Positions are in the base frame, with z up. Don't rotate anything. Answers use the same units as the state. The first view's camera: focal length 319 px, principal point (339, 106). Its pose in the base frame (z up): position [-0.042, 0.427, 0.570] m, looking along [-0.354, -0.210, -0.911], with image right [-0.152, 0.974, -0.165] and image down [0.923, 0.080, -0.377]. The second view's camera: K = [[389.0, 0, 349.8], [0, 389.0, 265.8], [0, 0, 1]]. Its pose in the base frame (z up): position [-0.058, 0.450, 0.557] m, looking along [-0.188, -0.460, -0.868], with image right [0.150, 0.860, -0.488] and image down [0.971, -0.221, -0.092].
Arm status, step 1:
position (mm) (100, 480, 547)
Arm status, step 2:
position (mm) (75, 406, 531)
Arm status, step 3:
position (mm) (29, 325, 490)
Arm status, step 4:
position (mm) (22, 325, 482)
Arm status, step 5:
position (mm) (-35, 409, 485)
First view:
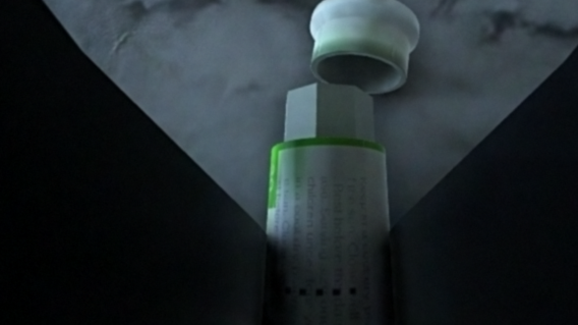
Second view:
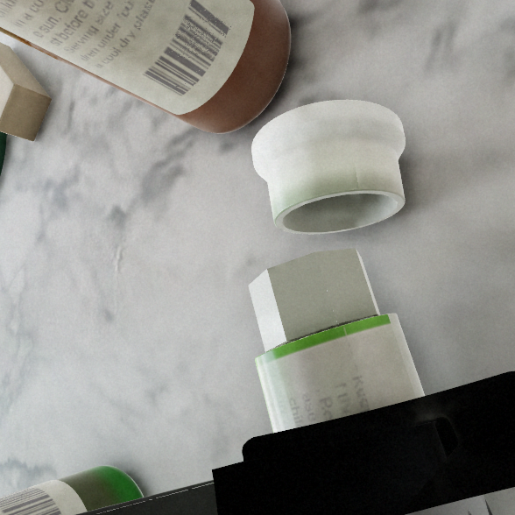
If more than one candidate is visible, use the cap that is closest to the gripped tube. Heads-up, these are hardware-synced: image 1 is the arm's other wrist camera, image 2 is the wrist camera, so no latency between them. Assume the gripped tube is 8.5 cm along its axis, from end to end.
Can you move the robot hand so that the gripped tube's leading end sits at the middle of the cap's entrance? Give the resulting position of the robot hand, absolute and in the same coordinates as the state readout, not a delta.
(-47, 415, 478)
